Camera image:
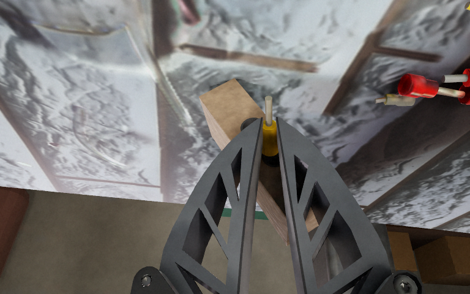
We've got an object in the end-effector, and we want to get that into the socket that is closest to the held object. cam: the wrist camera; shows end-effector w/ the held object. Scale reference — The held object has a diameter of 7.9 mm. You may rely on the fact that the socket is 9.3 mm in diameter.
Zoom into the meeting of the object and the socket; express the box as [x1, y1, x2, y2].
[210, 90, 310, 190]
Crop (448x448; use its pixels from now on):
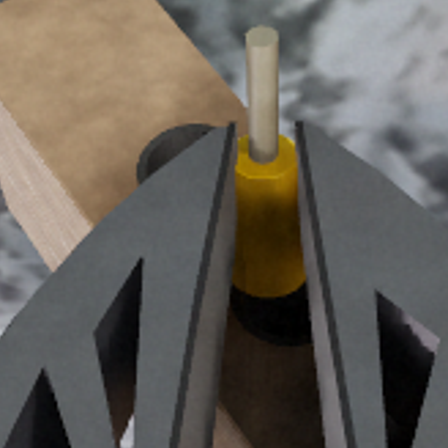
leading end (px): (268,266)
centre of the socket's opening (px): (290,293)
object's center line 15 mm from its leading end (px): (263,149)
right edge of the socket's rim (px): (341,290)
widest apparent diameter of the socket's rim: 101 px
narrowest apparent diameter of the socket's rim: 86 px
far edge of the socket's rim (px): (287,250)
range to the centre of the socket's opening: 13.7 cm
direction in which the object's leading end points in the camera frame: [0.11, 0.66, 0.74]
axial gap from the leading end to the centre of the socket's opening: 2 mm
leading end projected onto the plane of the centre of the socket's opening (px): (269,279)
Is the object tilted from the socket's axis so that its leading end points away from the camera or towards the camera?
towards
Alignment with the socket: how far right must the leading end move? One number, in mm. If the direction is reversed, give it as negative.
2
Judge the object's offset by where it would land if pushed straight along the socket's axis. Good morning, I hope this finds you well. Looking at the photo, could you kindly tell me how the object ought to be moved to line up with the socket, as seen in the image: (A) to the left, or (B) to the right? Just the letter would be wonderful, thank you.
B
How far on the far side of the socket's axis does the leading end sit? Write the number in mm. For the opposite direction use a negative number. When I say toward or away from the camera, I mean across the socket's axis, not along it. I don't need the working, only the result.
2
